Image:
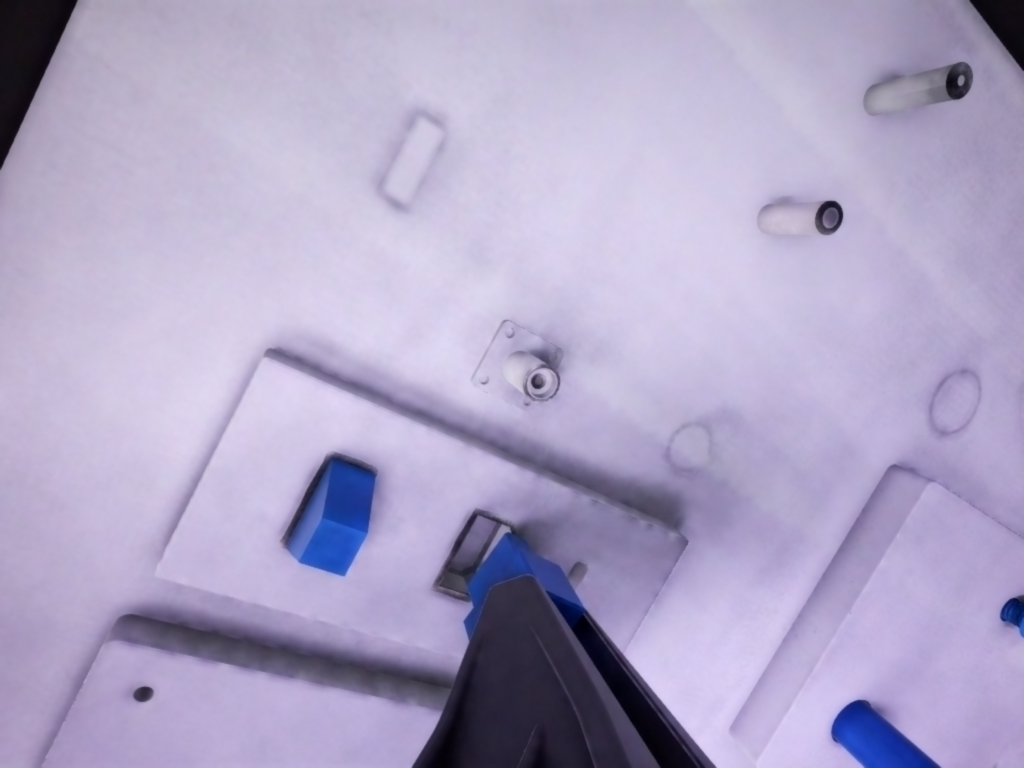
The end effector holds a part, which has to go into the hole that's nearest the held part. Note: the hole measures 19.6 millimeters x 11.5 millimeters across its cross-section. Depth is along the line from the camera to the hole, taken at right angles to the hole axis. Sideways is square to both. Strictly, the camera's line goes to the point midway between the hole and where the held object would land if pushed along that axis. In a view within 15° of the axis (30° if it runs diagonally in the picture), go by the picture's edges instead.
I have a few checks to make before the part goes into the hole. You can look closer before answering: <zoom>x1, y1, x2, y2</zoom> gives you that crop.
<zoom>410, 430, 590, 610</zoom>
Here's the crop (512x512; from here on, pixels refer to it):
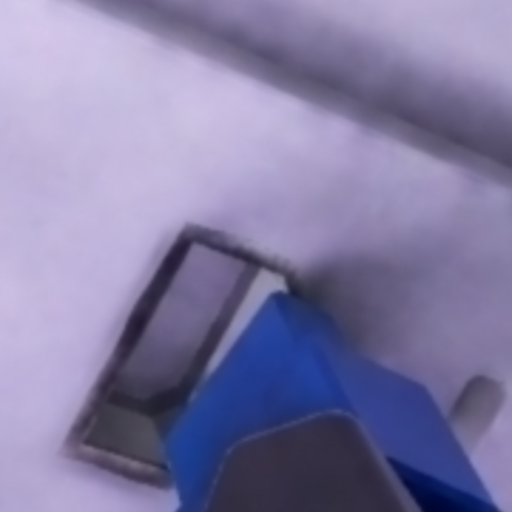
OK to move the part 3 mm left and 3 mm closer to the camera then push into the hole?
No. Tilt the part's rear end 3 degrees right, pivoting on its leading end. Turn it 5 degrees counterclockwise, as seen from its rear end. Then make that move, and guide it straight in.
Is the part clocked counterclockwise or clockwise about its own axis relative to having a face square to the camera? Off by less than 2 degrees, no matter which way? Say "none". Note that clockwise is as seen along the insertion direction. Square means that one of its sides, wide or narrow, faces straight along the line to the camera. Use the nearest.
counterclockwise
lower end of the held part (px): x=255, y=385
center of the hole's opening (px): x=196, y=363
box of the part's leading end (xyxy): [165, 290, 335, 470]
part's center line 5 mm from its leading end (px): x=270, y=422
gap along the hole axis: 3 mm
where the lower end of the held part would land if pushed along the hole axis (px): x=244, y=365
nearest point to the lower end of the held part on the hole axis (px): x=206, y=384
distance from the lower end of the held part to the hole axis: 4 mm
